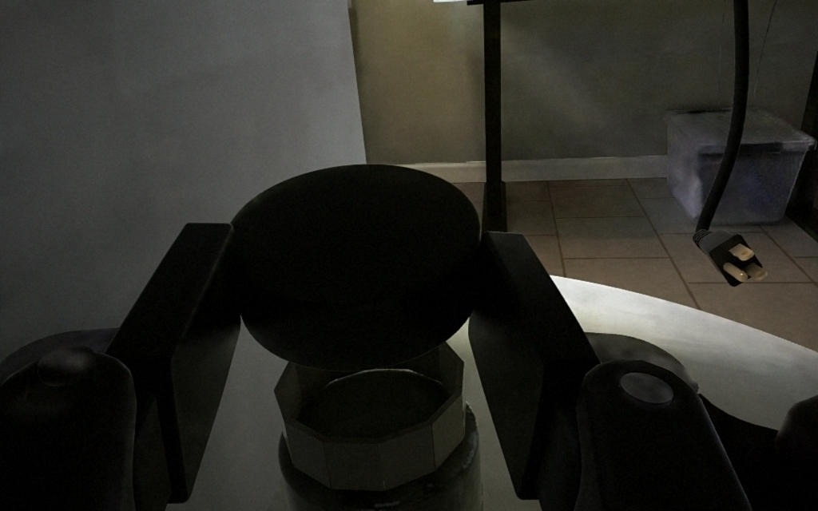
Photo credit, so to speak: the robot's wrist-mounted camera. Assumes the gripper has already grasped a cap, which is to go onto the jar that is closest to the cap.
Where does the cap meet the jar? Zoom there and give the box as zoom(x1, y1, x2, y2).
zoom(110, 81, 540, 511)
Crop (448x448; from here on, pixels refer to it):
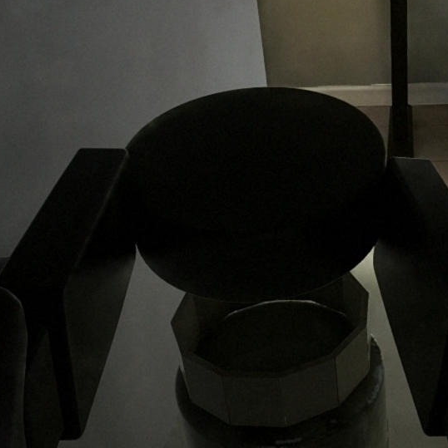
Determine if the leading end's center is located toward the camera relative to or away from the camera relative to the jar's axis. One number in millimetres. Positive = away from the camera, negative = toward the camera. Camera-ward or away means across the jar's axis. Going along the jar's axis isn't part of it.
0
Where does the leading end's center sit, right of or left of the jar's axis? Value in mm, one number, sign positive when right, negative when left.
0
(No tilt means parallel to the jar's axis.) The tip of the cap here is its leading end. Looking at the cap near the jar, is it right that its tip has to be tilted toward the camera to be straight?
Yes
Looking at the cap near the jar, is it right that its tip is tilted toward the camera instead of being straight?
No
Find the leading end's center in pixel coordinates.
(260, 213)
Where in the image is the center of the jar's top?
(270, 307)
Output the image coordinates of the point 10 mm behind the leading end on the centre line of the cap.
(253, 168)
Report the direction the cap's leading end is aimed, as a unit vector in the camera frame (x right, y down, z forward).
[0.06, 0.80, 0.60]
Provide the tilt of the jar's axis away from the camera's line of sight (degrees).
53 degrees
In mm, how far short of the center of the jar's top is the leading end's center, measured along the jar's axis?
21 mm
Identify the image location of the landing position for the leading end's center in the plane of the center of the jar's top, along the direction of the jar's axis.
(272, 307)
